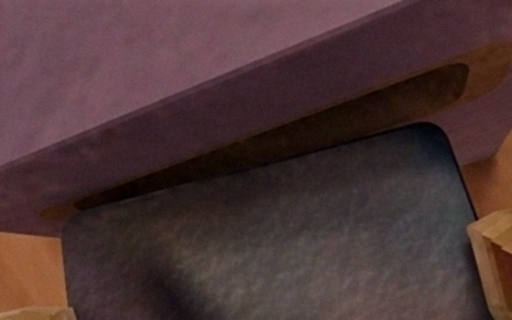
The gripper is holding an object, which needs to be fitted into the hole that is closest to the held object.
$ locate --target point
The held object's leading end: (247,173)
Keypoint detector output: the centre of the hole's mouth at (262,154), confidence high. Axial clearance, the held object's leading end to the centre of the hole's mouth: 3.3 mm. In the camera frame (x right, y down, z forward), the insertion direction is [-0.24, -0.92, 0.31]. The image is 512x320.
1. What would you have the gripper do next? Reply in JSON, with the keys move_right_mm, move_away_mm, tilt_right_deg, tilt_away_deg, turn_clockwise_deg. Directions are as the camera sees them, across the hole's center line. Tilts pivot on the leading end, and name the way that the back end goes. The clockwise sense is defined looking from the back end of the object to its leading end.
{"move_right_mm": 4.1, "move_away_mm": 0.0, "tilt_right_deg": 1, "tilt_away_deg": -2, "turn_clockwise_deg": -11}
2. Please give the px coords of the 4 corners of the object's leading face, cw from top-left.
(58,213), (436,112), (421,136), (93,222)
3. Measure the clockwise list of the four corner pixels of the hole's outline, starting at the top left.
(61,206), (472,54), (461,101), (124,218)
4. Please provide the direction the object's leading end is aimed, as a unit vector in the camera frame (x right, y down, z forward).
[-0.23, -0.93, 0.28]
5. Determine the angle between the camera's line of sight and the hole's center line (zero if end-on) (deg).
71°
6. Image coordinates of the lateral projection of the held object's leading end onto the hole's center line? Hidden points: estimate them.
(266,168)
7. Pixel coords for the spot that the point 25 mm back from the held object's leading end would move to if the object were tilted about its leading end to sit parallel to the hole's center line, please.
(277,292)
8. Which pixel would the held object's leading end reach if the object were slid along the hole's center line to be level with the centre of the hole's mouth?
(243,158)
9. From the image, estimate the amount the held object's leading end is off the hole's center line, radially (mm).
4 mm
